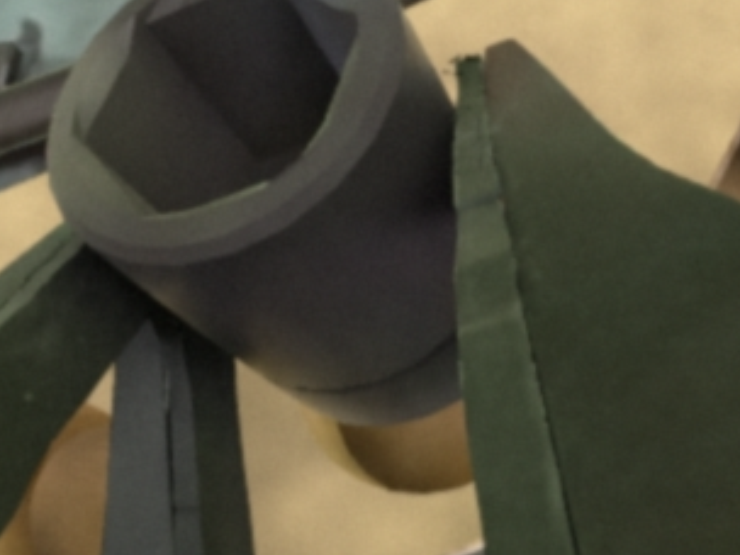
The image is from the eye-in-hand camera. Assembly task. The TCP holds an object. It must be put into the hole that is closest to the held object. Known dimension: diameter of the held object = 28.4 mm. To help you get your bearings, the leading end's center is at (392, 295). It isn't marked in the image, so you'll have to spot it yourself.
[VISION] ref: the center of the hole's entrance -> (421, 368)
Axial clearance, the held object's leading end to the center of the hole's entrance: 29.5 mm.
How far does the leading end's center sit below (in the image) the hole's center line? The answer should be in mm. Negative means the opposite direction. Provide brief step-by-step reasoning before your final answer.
Leading end at (392, 295), hole at (421, 368)
Gap along the axis ≈ 29.5 mm
Pushed straight in, it lands at (431, 354)
Its miss has a component of 13.7 px up in the image
Scale that way ≈ 7.24 px/mm
Offset = 13.7 / 7.24 = 1.9 mm
Answer: -1.9
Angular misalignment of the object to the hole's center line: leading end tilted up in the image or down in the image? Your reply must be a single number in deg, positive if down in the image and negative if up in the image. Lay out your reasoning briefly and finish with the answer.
Leading end at (392, 295)
30 mm back along its center line: (258, 139)
If it were straight, that would be at (320, 182)
The difference has a component of 53.0 px up in the image
At about 12.21 px/mm, that's 53.0 / 12.21 = 4.3 mm
Its tail end leans asin(4.3 / 30) = 8° that way, so its leading end points down in the image
Answer: +8
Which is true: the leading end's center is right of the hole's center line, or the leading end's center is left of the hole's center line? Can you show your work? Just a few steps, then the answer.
Leading end at (392, 295), hole at (421, 368)
Gap along the axis ≈ 29.5 mm
Pushed straight in, it lands at (431, 354)
Its miss has a component of 10.6 px right
Scale that way ≈ 7.69 px/mm
Offset = 10.6 / 7.69 = 1.4 mm
Answer: right
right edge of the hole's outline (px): (553, 355)
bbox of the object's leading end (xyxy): [265, 175, 533, 429]
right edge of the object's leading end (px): (532, 270)
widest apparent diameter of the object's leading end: 283 px
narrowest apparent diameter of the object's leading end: 238 px
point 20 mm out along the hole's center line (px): (395, 335)
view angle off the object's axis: 31 deg
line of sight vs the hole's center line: 14 deg
